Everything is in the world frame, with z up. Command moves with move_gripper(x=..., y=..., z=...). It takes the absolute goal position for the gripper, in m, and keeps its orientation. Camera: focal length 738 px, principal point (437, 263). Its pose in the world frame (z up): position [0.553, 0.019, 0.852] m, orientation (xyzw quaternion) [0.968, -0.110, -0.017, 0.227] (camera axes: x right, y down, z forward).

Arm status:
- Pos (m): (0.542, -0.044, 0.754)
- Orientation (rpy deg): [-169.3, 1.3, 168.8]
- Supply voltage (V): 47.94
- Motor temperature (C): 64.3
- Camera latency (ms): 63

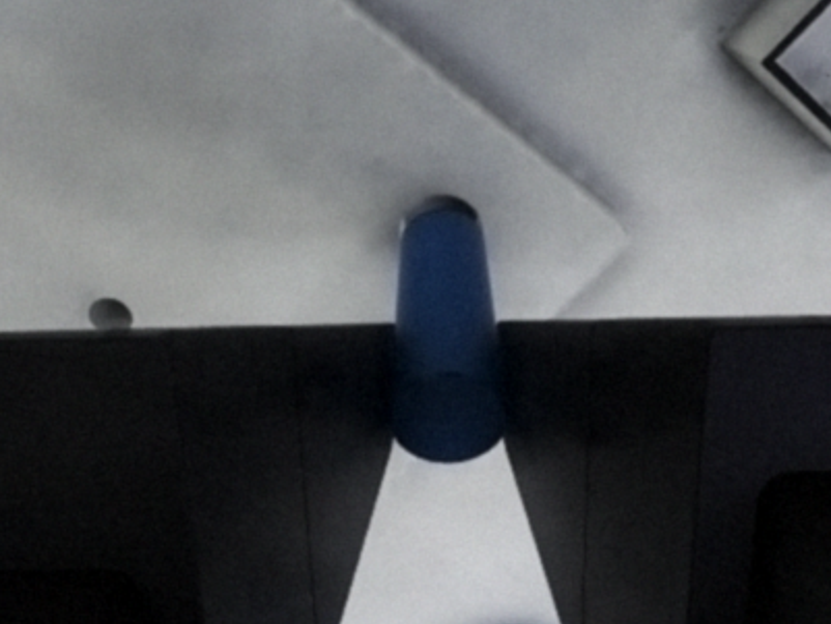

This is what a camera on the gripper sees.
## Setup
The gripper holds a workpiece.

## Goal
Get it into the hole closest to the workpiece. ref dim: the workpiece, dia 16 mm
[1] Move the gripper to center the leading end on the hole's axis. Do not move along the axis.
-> move_gripper(x=0.541, y=-0.046, z=0.754)
